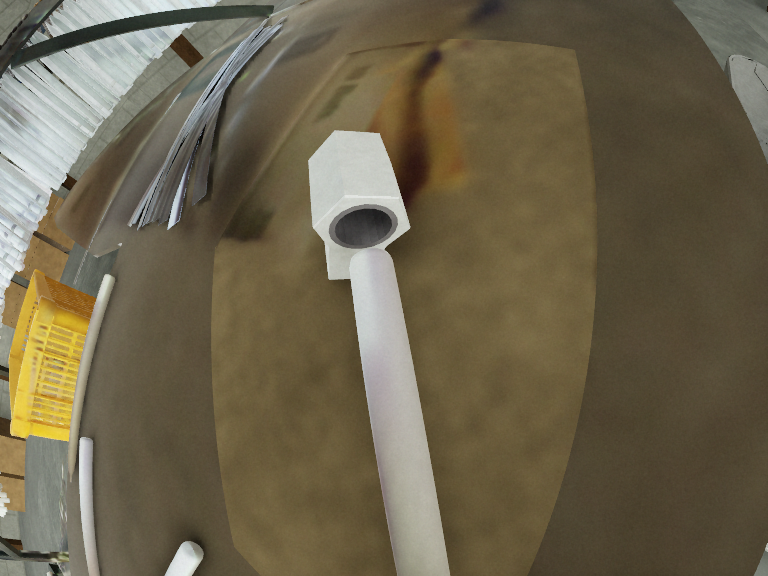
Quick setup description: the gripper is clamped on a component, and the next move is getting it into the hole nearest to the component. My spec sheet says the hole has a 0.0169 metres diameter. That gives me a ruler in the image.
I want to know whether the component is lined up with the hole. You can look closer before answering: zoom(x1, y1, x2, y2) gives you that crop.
zoom(200, 120, 510, 430)
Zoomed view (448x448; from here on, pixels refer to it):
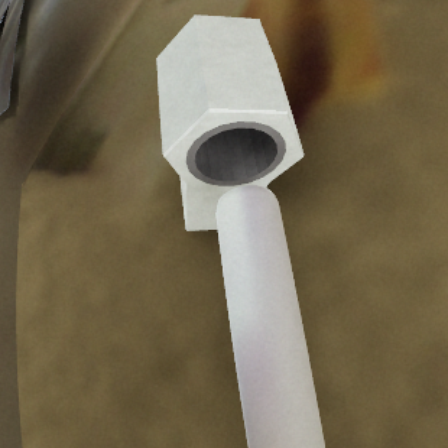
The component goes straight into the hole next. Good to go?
No. Swing the component's rear end 2° further from the camera, pivoting on its leading end. Then slide it straight in.
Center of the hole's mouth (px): (236, 156)
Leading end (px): (245, 199)
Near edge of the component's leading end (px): (242, 181)
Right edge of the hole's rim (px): (278, 148)
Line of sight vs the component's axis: 55°
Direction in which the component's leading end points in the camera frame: [-0.15, -0.86, 0.50]
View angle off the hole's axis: 52°
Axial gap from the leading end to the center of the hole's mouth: 11 mm
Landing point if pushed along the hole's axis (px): (237, 154)
